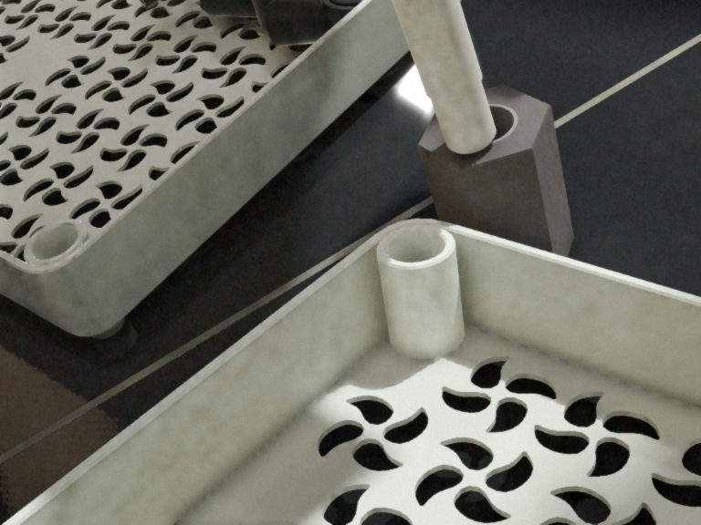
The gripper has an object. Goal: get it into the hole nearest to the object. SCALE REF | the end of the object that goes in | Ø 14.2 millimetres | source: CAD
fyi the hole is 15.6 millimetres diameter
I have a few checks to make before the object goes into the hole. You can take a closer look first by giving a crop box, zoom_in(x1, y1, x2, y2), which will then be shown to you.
zoom_in(320, 0, 610, 290)
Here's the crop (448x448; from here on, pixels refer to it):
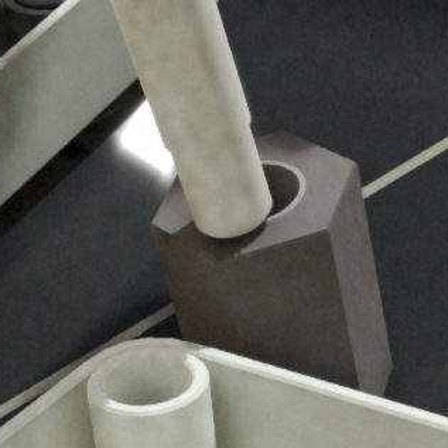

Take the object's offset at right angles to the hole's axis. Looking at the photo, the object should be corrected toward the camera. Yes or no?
No

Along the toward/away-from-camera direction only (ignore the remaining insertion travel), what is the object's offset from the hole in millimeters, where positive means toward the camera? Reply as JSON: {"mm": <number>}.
{"mm": 6.1}

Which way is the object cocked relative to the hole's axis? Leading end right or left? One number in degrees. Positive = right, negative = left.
4

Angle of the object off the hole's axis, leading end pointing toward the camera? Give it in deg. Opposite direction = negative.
1
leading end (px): x=234, y=215
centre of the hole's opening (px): x=252, y=192
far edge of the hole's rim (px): x=246, y=166
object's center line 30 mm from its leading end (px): x=183, y=61
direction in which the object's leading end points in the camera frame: [0.33, 0.70, 0.63]

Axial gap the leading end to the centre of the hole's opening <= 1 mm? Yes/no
yes
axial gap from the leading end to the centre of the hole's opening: 0.8 mm
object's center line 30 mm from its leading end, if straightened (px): x=196, y=59
